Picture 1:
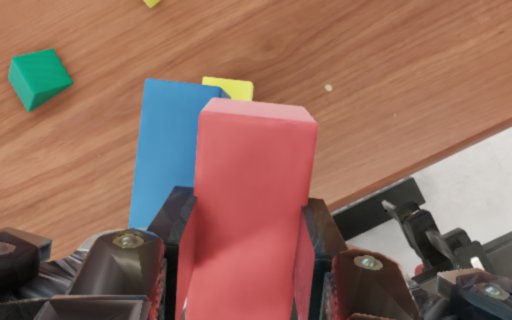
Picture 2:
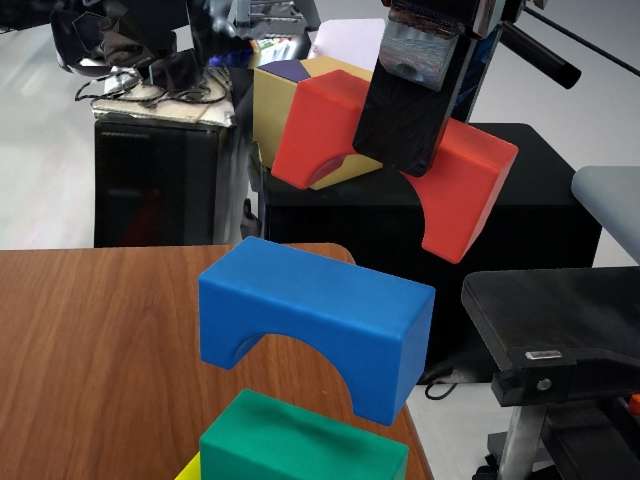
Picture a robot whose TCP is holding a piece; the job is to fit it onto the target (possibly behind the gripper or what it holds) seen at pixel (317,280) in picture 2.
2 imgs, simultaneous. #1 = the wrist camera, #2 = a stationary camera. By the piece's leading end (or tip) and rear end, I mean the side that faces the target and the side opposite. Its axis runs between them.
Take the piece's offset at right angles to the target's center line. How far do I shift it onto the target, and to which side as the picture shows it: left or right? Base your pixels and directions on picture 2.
15.4 mm to the left
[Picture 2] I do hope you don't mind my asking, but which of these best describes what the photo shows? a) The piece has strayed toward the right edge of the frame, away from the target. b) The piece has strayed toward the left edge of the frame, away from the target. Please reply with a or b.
a
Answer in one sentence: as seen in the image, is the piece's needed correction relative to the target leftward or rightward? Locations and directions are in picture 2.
Its needed correction is leftward.
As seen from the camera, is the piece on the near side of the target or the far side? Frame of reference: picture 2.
far
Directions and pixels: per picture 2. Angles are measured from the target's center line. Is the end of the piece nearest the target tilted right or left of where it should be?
left
